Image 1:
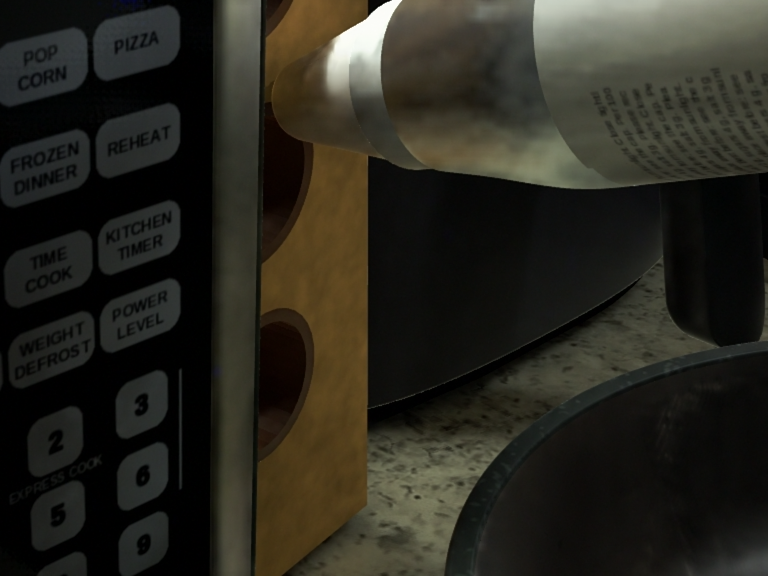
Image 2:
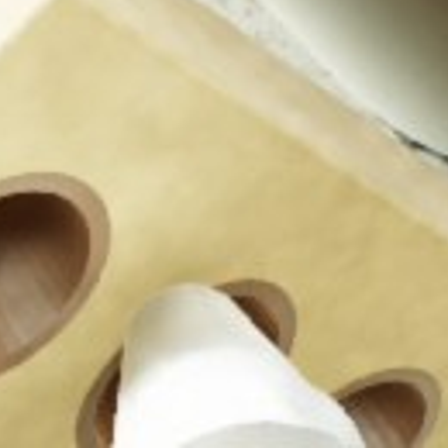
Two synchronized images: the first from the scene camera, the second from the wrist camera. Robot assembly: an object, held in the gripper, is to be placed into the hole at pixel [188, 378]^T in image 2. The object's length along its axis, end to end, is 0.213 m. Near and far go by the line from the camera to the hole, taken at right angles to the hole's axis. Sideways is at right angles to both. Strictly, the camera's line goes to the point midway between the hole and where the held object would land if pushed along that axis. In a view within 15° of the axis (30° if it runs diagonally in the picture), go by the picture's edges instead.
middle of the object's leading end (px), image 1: (295, 101)
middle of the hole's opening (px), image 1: (256, 187)
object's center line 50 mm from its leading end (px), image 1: (456, 74)
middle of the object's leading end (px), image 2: (179, 324)
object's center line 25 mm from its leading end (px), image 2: (215, 430)
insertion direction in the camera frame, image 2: [-0.44, -0.52, 0.73]
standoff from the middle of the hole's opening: 4.0 mm
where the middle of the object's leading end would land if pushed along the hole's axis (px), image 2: (167, 306)
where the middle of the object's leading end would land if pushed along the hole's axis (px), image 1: (281, 97)
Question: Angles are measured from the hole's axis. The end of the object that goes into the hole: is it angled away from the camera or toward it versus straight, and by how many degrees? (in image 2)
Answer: Away from the camera, 20.5°
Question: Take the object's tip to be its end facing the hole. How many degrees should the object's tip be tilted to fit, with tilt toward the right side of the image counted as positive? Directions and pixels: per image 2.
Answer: -10.5°
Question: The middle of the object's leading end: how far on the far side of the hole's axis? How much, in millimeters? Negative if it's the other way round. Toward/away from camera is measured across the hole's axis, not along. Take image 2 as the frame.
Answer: -21.0
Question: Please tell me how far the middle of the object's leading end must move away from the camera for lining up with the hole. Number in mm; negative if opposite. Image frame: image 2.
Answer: 21.0
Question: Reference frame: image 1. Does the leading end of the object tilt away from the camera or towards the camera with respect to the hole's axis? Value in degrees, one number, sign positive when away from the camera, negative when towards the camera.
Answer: 15.5
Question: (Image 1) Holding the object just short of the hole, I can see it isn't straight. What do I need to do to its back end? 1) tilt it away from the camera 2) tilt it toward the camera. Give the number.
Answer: 1
